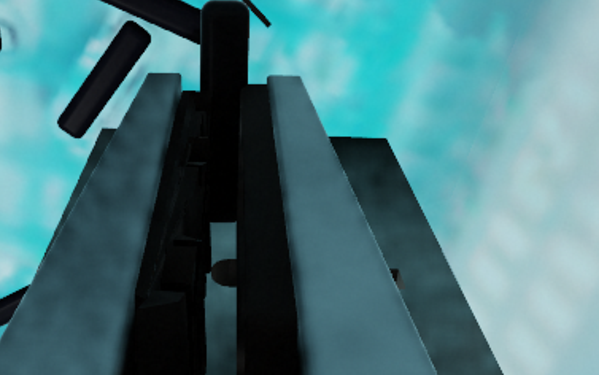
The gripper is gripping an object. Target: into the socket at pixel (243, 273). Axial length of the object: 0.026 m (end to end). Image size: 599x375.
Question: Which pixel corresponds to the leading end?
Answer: x=221, y=220
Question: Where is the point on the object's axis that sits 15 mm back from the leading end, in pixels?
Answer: x=223, y=102
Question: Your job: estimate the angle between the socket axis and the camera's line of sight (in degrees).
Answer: 59
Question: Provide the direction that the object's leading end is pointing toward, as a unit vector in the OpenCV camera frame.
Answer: [-0.02, 0.86, 0.50]
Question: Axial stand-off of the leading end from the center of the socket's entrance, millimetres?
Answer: 11.9 mm
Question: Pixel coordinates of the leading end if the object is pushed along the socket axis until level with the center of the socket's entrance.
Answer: x=218, y=300
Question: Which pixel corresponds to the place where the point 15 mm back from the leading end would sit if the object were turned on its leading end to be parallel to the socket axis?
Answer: x=225, y=102
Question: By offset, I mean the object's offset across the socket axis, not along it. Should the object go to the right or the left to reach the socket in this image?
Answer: The right
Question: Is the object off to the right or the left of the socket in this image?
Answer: The left
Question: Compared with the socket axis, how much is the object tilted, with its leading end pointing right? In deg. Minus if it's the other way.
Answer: 1
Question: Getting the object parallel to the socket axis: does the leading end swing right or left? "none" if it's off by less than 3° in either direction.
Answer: none
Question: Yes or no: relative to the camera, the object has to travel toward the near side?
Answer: No
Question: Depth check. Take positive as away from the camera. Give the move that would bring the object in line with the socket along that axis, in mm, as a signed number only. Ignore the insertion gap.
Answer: +7.2
